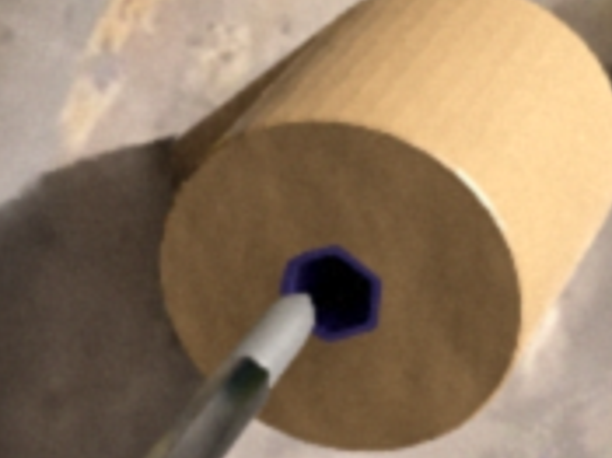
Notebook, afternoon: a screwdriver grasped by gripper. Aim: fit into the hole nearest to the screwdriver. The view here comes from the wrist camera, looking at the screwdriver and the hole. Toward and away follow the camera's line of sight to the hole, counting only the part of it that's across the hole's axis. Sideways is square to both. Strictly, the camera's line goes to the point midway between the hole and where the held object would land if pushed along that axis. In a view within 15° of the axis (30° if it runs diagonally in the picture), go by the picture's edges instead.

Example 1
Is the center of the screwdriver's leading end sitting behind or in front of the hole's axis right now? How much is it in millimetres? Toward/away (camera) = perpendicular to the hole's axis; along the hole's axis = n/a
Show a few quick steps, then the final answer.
Leading end at (306, 298), hole at (331, 294)
Gap along the axis ≈ 7.5 mm
Pushed straight in, it lands at (328, 270)
Its miss has a component of 17.5 px toward the viewer
Scale that way ≈ 6.67 px/mm
Offset = 17.5 / 6.67 = 2.6 mm
Answer: in front, 2.6 mm
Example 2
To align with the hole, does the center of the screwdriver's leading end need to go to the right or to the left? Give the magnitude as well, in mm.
right, 2.3 mm
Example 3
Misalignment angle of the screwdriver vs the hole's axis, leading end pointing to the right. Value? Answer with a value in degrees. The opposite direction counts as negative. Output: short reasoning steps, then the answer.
Leading end at (306, 298)
30 mm back along its center line: (211, 419)
If it were straight, that would be at (209, 421)
The difference has a component of 0.3 px to the right
At about 8.62 px/mm, that's 0.3 / 8.62 = 0.0 mm
Its tail end leans asin(0.0 / 30) = 0° that way
Answer: 0
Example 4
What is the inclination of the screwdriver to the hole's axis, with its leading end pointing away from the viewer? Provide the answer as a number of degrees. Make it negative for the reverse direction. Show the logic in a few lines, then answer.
If it were straight, the screwdriver would be seen about 36° from end-on
It's seen about 35° from end-on
Its tail end leans 36 - 35 = 1° toward the viewer, so its leading end points away from the viewer
Answer: +1
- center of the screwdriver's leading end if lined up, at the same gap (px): (310, 322)
